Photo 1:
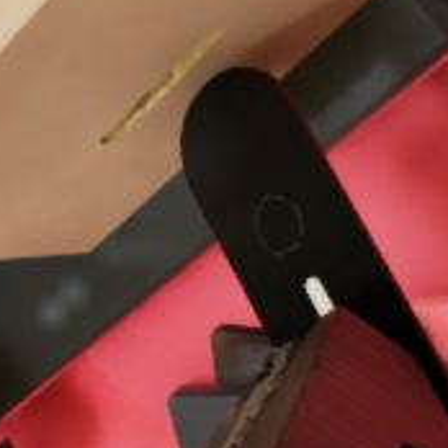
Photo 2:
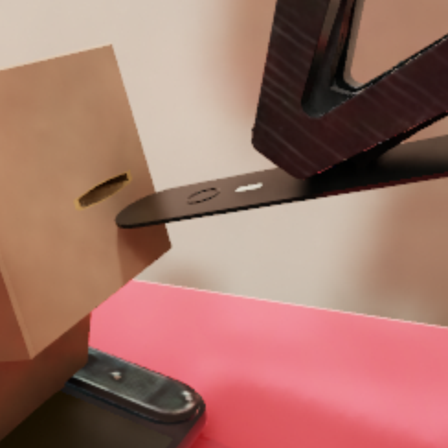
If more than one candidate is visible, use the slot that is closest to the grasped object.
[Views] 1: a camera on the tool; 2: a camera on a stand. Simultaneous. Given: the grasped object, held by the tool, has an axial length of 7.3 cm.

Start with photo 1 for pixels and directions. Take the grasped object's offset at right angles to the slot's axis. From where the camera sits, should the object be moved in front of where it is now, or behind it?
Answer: in front
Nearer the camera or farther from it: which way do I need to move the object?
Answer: Nearer the camera.
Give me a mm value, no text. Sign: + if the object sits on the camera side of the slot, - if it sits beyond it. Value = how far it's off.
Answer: -3
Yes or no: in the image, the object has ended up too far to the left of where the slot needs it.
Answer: No
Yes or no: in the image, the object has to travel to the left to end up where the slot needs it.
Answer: Yes
